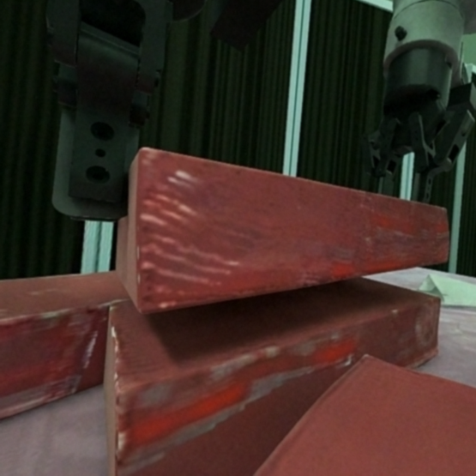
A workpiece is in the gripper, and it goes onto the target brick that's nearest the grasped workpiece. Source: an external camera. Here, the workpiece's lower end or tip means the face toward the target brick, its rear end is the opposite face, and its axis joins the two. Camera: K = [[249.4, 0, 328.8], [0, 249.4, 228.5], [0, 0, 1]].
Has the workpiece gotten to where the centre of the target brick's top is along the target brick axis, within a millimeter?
No
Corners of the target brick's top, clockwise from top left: [108, 297], [351, 273], [443, 297], [117, 396]
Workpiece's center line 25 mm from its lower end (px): [316, 235]
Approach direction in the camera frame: [-0.08, 1.00, 0.00]
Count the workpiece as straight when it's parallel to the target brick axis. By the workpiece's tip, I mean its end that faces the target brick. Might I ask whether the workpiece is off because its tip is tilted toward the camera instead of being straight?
Yes
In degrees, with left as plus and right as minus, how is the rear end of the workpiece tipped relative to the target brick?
+4°
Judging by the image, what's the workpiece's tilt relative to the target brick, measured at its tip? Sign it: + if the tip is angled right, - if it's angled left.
4°
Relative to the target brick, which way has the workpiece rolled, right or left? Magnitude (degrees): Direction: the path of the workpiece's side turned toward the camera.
1° right
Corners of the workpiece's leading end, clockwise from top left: [114, 272], [357, 254], [448, 262], [139, 317]
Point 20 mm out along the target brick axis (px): [308, 272]
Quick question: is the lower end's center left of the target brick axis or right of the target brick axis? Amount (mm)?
5.7 mm right
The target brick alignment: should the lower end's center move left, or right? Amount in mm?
5.7 mm left
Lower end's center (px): [316, 266]
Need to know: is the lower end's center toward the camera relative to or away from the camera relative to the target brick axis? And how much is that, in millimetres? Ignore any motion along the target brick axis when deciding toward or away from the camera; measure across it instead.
Can't tell exactly from this view: probably between 9.0 mm toward and 3.0 mm away. A closer look or another angle would help.
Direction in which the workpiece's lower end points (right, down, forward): [-0.01, 1.00, -0.02]
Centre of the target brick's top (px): [306, 297]
